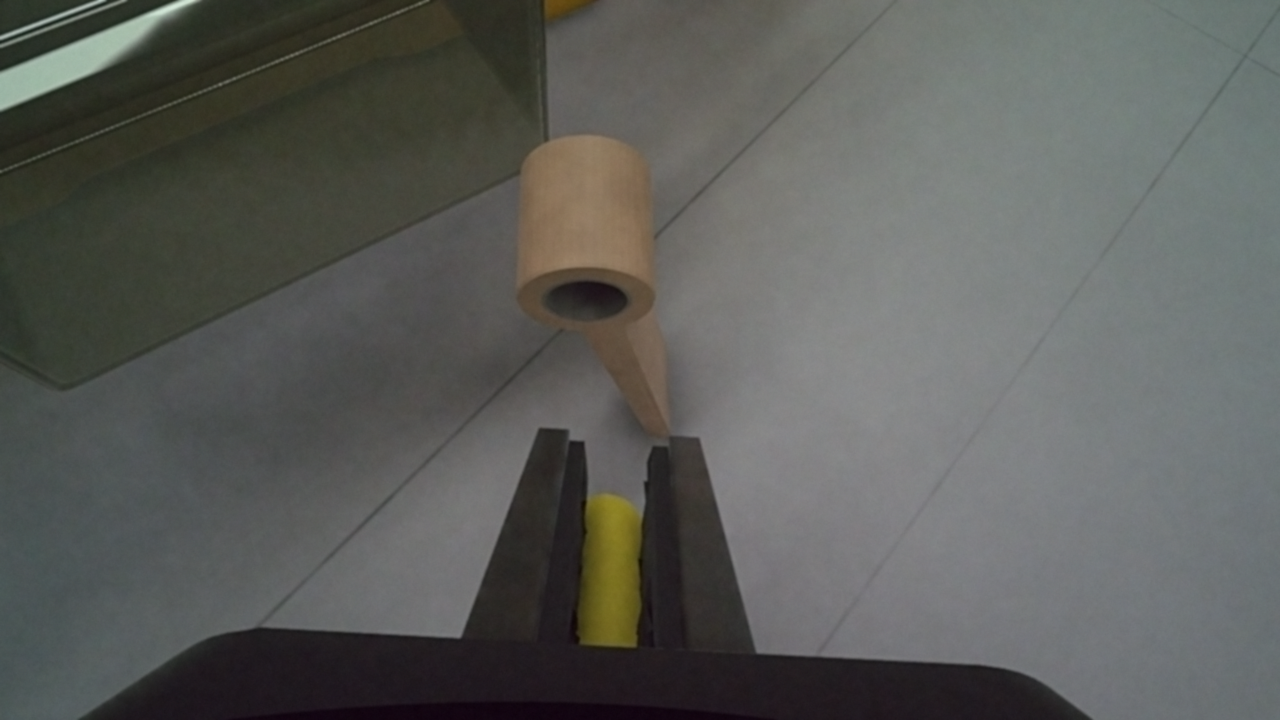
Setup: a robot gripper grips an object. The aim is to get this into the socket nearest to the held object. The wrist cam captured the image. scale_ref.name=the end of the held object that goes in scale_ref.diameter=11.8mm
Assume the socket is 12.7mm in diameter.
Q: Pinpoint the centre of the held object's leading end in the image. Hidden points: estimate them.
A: (604, 497)

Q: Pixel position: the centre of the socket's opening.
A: (586, 301)

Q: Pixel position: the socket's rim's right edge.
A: (628, 301)

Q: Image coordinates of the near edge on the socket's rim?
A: (586, 281)

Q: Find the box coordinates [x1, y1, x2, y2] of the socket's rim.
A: [545, 281, 627, 319]

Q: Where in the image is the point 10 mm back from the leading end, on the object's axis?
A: (606, 567)

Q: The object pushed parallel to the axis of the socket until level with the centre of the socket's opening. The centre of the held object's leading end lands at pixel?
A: (602, 306)

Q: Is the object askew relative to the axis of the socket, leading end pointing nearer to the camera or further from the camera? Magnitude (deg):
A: 8.4° further

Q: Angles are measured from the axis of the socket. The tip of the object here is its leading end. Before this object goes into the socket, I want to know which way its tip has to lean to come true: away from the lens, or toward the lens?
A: Toward the lens

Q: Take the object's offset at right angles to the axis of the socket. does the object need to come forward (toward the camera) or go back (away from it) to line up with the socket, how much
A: forward, 1.6 mm

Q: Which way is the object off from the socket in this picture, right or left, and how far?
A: Right, 2.5 mm

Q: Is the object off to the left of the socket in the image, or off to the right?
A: It's off to the right.
